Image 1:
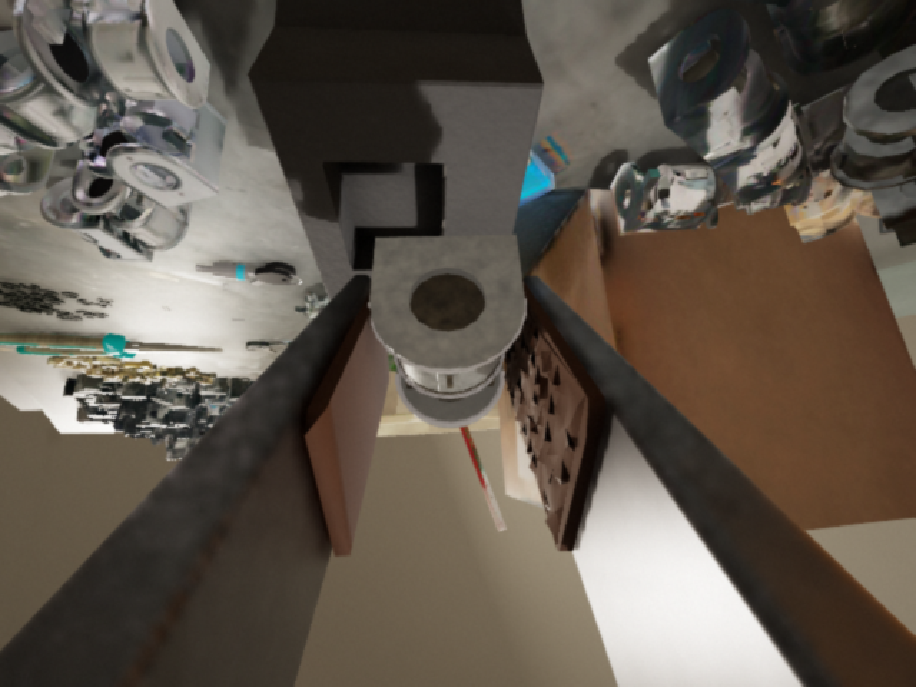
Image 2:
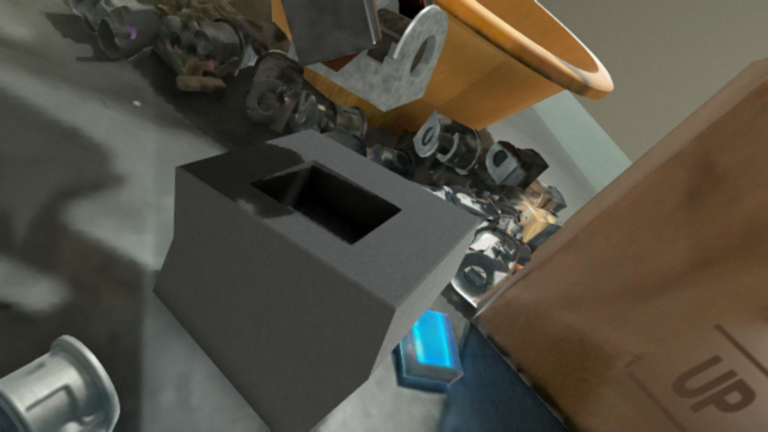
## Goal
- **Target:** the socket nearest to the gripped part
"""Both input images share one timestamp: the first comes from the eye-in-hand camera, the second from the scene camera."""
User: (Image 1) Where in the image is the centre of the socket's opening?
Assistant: x=391, y=223

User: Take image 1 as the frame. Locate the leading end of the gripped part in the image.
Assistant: x=447, y=290

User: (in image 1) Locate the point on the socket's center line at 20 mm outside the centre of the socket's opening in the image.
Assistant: x=388, y=270

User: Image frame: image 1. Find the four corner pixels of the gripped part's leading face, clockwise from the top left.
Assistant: x=375, y=237, x=516, y=234, x=498, y=327, x=399, y=329

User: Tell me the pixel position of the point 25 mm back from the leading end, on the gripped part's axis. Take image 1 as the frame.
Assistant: x=450, y=386

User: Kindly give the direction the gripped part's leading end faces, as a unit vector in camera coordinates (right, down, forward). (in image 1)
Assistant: [-0.03, -0.88, 0.47]

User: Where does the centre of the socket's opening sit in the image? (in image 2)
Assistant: x=329, y=197

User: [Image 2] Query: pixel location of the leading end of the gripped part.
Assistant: x=358, y=77

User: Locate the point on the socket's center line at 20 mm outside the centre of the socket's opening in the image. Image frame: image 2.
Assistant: x=342, y=142

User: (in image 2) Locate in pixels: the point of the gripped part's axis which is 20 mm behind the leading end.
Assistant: x=378, y=15

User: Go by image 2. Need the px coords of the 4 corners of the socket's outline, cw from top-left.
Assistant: x=248, y=183, x=313, y=159, x=403, y=209, x=350, y=246

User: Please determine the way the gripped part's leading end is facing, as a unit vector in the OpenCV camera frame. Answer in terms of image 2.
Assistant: [-0.33, 0.77, 0.55]

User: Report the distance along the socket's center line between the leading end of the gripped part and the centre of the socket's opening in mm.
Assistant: 35.6 mm

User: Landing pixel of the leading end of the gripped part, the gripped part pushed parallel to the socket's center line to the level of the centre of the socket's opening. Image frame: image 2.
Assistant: x=335, y=172

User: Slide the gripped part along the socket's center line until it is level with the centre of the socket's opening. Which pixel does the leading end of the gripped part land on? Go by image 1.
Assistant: x=443, y=197

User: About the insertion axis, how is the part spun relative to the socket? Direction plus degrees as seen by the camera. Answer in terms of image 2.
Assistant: CCW 2.7°

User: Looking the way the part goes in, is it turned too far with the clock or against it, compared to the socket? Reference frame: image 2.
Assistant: Against it

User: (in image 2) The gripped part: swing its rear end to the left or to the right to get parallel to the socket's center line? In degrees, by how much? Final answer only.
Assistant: left, 4.0°

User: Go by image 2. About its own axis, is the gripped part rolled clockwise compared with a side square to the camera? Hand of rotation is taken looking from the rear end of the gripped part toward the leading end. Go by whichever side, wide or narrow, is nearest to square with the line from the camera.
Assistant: yes

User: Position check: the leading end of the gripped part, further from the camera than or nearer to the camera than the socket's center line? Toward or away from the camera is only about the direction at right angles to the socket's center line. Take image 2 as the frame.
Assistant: further

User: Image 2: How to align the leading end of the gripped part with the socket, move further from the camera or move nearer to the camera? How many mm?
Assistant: nearer, 18.6 mm

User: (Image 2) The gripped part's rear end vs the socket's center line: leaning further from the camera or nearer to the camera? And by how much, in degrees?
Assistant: nearer, 3.2°

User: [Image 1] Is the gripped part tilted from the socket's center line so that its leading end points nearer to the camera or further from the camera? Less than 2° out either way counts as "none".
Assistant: nearer

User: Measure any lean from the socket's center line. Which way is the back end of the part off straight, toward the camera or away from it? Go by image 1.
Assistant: Away from the camera, by 5.1°.
